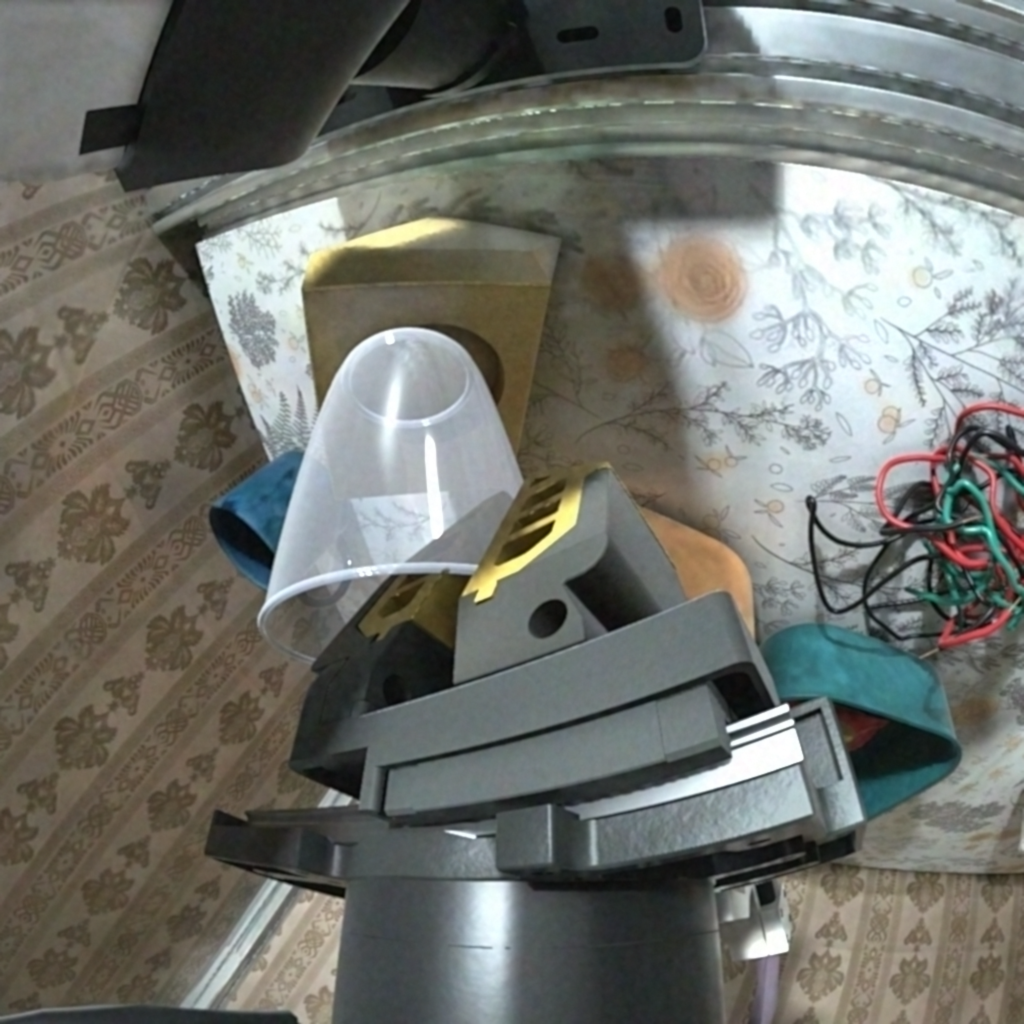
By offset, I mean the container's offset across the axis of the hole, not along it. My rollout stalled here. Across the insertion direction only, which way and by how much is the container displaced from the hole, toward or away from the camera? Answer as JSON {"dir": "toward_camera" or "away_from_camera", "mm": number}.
{"dir": "toward_camera", "mm": 9}

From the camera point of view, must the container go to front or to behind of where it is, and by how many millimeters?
To behind, 9 mm

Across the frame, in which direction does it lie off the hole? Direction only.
left

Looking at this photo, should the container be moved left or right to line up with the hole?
It should be moved right.

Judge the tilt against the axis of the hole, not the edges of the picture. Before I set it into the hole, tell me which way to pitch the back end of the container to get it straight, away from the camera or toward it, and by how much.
Toward the camera by 6°

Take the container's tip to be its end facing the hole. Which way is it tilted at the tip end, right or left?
right

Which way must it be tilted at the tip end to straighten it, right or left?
left

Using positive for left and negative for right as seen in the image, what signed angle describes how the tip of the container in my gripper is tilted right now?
-4°
